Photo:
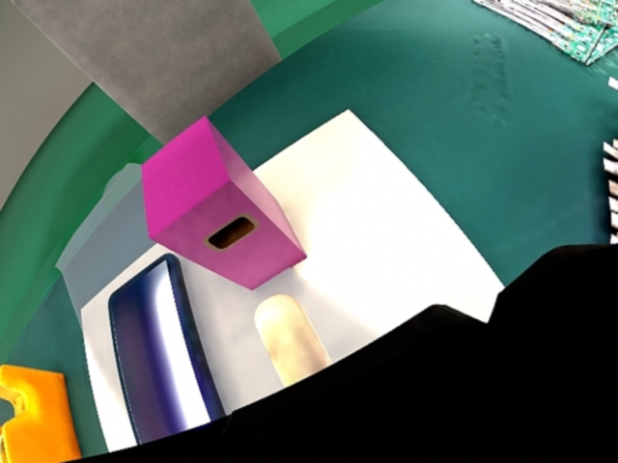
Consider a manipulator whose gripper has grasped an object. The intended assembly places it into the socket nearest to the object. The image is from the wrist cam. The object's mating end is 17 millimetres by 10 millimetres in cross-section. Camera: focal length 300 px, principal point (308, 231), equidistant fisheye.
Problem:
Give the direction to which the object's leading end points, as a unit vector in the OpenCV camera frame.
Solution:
[-0.44, -0.74, 0.51]

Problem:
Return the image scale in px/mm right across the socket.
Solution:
2.4

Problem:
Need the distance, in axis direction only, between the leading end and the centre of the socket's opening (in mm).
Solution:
34.3 mm

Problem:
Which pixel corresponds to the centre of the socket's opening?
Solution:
(231, 233)

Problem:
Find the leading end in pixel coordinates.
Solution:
(271, 299)

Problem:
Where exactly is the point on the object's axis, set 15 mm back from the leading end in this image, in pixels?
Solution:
(289, 336)

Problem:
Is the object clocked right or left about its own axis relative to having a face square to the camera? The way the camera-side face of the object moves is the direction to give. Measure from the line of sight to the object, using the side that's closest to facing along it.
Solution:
left

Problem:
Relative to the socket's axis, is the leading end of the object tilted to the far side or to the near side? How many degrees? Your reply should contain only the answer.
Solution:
0°

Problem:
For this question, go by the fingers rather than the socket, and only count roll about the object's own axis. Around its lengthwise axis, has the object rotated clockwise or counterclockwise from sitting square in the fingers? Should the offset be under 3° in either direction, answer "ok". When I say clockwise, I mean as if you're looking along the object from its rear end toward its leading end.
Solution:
ok

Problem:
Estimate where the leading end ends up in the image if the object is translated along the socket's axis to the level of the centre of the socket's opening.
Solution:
(241, 227)

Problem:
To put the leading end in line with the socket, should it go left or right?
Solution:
left
